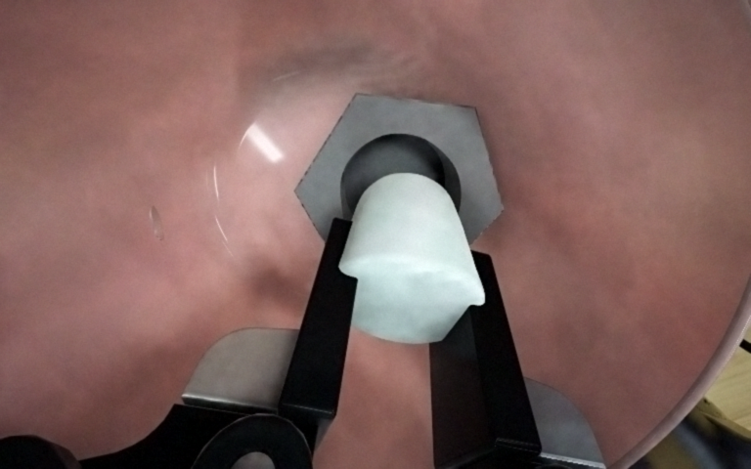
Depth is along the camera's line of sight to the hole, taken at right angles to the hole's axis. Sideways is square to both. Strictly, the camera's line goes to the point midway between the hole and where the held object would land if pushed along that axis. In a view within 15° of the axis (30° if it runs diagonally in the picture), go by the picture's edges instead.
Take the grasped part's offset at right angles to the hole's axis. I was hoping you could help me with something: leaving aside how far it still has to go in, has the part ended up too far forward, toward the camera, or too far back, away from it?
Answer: back
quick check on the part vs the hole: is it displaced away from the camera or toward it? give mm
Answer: away from the camera, 2.8 mm
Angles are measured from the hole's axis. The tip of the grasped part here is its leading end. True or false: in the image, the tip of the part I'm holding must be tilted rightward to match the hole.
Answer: False
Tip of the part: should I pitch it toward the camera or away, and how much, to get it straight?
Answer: Away, 13°
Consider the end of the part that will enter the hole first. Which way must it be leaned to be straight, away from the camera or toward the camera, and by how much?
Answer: Away from the camera, 13°
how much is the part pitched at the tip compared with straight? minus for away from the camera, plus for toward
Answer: +13°
